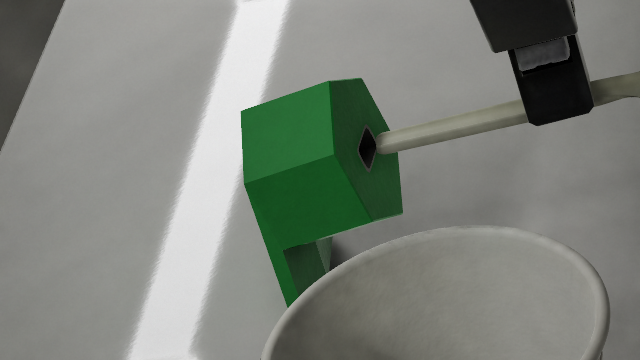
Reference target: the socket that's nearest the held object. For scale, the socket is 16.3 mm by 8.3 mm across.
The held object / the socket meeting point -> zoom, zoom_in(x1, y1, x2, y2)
zoom_in(320, 100, 510, 290)
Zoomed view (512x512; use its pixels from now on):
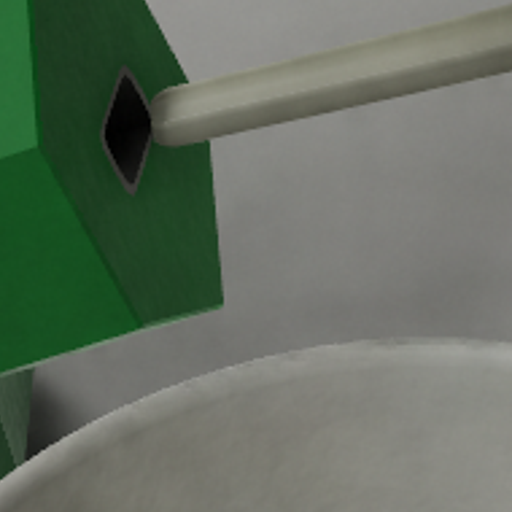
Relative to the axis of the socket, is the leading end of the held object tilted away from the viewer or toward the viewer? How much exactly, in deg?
toward, 14°
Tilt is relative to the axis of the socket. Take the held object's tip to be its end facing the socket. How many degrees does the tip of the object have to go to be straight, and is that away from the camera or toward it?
14°, away from the camera
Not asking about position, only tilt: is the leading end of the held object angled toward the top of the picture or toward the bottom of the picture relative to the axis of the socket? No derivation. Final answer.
up
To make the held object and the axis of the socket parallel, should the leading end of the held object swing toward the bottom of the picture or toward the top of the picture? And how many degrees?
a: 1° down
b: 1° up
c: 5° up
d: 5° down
d
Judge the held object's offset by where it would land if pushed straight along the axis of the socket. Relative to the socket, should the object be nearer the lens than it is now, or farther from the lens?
Farther
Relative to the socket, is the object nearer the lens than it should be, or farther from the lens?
Nearer
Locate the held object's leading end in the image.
x=152, y=121
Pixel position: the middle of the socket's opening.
x=128, y=129
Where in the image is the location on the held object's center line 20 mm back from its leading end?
x=309, y=84
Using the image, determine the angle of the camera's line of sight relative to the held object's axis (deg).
82°
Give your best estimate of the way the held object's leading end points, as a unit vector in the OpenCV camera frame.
[-0.96, 0.23, 0.16]
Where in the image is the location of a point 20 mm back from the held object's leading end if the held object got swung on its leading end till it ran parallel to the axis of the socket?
x=297, y=74
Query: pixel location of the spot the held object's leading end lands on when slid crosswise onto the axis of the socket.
x=157, y=120
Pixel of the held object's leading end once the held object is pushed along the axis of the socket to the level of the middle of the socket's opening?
x=123, y=131
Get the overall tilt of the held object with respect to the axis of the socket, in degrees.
15°
